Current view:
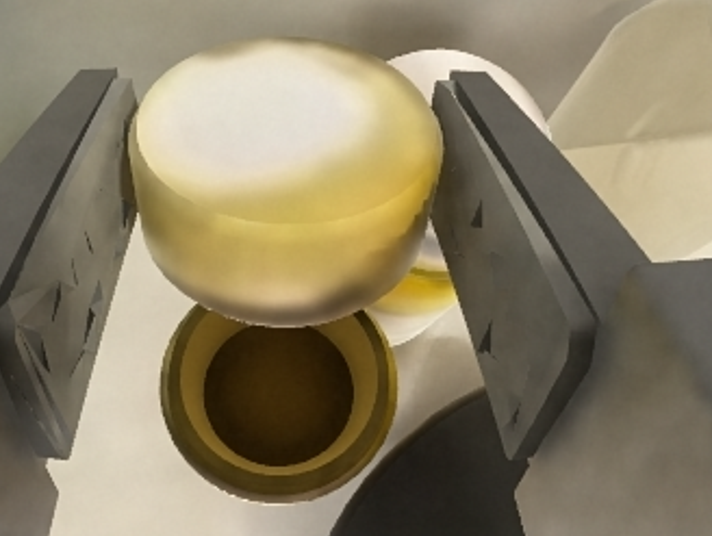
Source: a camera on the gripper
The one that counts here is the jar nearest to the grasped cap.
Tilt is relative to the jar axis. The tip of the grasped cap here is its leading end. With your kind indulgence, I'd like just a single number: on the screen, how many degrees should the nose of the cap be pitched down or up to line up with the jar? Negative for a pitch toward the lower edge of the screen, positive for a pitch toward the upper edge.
+22°
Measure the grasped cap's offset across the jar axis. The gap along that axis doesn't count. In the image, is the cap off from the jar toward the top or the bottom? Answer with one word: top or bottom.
top
